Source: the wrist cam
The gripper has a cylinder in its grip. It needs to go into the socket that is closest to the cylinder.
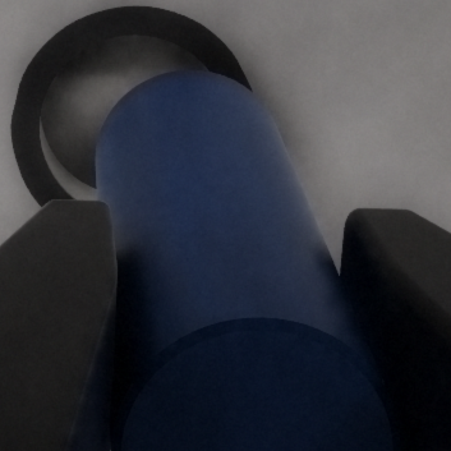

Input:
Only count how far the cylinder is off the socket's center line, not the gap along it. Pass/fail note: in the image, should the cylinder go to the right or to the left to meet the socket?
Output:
To the left
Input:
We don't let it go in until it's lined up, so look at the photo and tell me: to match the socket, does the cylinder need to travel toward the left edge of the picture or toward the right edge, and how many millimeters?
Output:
Toward the left edge, 5 mm
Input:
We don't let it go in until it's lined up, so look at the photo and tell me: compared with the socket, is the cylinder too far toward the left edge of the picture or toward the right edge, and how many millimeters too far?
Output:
Toward the right edge, 5 mm
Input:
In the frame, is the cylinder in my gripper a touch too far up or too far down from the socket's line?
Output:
down
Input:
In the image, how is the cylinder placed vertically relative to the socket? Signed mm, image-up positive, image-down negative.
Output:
-2 mm
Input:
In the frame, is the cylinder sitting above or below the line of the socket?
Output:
Below
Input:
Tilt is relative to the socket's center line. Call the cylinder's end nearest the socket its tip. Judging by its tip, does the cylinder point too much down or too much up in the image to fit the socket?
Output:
up
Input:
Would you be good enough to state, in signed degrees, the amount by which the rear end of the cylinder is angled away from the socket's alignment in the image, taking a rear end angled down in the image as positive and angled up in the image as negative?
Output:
+5°
